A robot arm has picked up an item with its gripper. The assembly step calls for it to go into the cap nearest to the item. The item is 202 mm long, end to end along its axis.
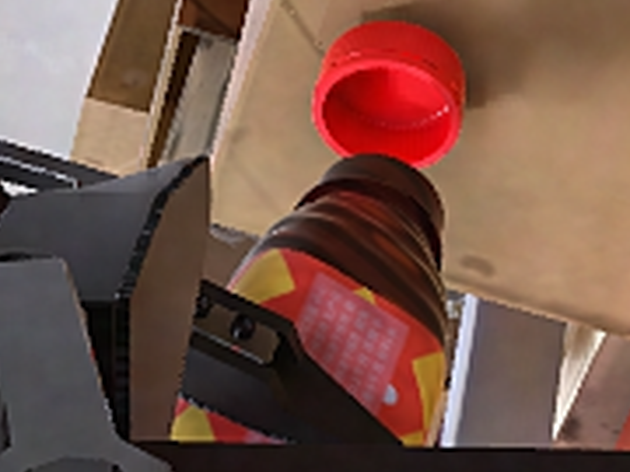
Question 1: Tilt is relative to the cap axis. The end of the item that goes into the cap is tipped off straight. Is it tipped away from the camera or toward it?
away
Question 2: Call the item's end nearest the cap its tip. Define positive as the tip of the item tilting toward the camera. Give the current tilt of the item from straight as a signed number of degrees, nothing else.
-9
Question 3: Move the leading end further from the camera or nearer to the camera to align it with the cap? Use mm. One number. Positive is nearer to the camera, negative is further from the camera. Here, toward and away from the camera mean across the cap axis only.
+1.5
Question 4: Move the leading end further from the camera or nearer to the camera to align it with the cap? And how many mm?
1.5 mm nearer
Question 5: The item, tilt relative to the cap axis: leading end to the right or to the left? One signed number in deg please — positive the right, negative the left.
+8
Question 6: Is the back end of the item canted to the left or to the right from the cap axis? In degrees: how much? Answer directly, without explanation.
8° left
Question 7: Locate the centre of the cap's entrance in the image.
(386, 117)
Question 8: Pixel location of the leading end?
(379, 210)
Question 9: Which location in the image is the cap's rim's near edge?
(394, 68)
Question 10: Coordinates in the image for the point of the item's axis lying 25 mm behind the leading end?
(355, 269)
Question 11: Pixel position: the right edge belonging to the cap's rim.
(450, 128)
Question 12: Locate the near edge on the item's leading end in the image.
(390, 155)
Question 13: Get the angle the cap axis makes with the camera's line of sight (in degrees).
44
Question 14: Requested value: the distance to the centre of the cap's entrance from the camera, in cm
65.4 cm
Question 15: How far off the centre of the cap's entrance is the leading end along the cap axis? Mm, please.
31.8 mm
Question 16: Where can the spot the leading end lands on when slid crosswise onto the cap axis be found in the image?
(370, 204)
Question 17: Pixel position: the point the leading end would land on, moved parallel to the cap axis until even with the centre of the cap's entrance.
(394, 122)
